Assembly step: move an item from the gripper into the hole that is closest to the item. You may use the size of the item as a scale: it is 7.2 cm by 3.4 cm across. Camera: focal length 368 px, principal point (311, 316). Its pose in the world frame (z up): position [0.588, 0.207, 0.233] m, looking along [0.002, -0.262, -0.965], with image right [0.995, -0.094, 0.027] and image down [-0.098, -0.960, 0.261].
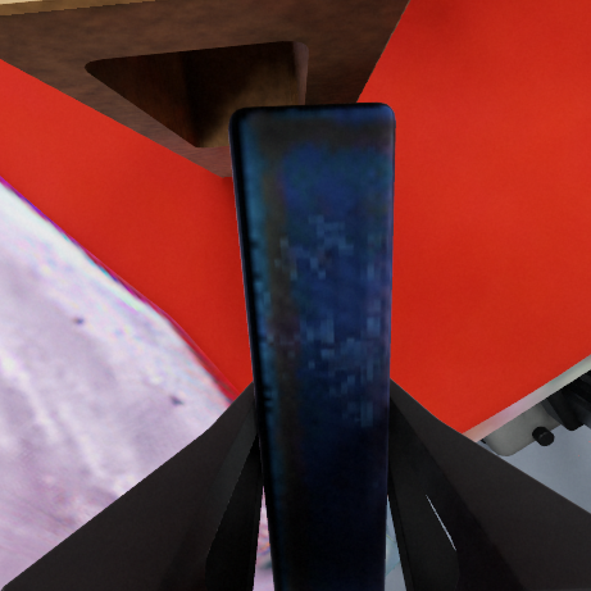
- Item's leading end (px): (307, 132)
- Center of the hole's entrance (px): (232, 114)
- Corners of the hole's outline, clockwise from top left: (72, 62), (309, 38), (302, 138), (197, 148)
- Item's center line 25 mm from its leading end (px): (311, 224)
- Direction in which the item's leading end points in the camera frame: [-0.04, -0.95, -0.30]
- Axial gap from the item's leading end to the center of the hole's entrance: 0.42 cm
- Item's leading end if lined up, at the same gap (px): (234, 132)
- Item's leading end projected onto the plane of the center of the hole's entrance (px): (306, 116)
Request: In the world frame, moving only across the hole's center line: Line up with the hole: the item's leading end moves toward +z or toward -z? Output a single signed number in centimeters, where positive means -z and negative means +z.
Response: -0.91
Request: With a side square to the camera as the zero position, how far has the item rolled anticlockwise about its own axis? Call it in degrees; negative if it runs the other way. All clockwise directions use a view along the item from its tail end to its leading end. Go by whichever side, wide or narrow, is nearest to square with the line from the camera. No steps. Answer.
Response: -2
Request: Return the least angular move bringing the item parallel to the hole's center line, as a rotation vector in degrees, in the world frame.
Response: [-2, 0, 3]
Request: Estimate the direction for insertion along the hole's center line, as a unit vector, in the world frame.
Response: [-0.01, 1.00, 0.00]
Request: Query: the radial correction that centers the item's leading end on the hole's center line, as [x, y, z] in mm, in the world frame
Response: [-19.1, -0.1, 9.1]
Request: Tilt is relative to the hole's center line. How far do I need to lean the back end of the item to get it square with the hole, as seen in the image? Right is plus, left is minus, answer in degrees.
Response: 3°
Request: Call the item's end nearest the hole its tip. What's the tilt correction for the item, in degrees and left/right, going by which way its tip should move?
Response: 3° left
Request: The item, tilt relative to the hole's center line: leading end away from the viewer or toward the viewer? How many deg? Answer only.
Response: 2° toward
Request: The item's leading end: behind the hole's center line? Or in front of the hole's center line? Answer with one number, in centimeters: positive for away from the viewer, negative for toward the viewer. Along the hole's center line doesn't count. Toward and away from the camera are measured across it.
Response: 0.82
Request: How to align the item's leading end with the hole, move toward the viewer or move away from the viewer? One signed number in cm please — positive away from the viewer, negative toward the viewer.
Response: -0.82
